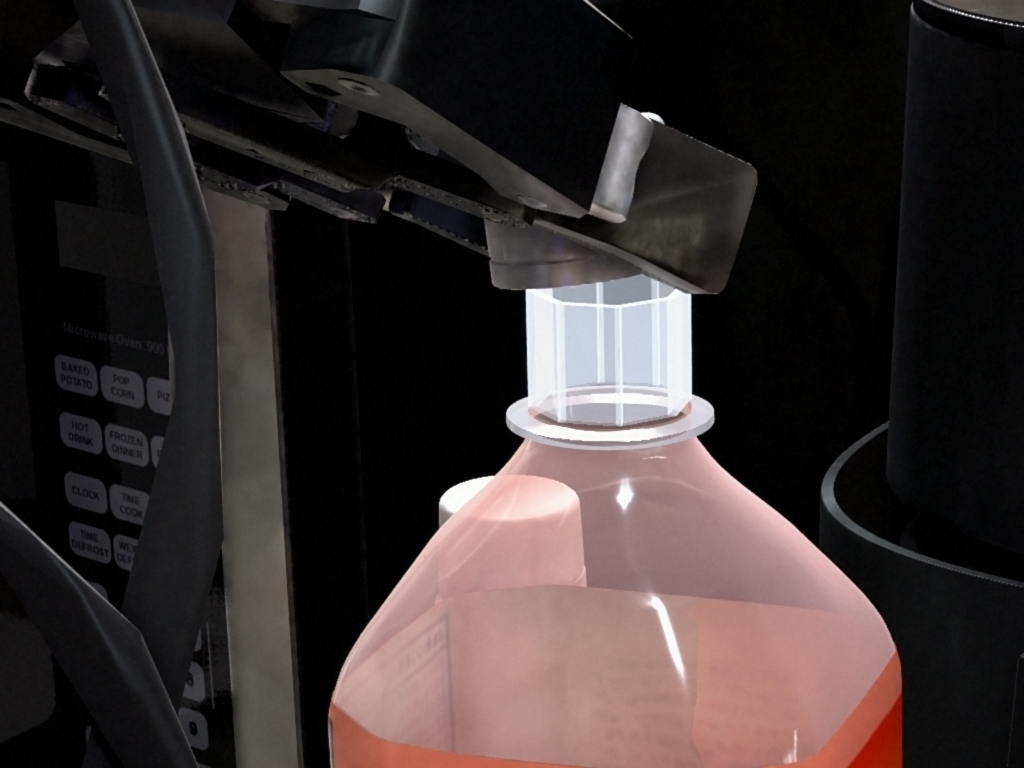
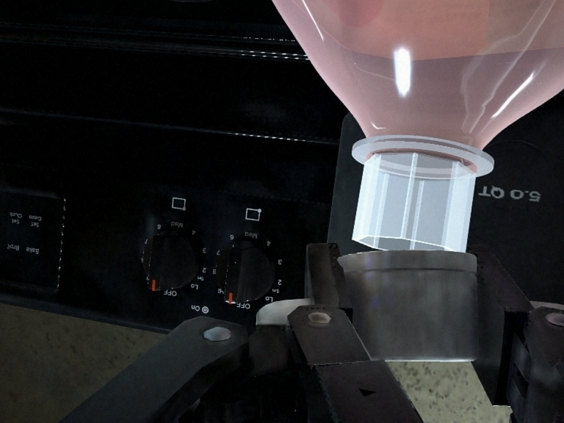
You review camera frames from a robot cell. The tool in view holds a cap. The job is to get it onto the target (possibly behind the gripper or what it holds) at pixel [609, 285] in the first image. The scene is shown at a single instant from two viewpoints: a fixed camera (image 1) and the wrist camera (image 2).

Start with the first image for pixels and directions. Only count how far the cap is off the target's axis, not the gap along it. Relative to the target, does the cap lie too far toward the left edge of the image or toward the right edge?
It lies too far toward the left edge.

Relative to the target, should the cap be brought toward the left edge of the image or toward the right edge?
It should be brought toward the right edge.

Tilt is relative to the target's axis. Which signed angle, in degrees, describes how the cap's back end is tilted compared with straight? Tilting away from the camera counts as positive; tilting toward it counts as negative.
+7°

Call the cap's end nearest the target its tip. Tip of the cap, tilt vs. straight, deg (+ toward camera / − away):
7°

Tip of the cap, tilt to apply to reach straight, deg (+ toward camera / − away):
-7°

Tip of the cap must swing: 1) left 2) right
1

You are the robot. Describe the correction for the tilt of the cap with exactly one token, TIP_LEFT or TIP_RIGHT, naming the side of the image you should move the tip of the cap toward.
TIP_LEFT

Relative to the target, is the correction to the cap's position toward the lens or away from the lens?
Away from the lens

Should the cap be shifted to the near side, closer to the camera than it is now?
No

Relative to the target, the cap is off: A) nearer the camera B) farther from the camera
A
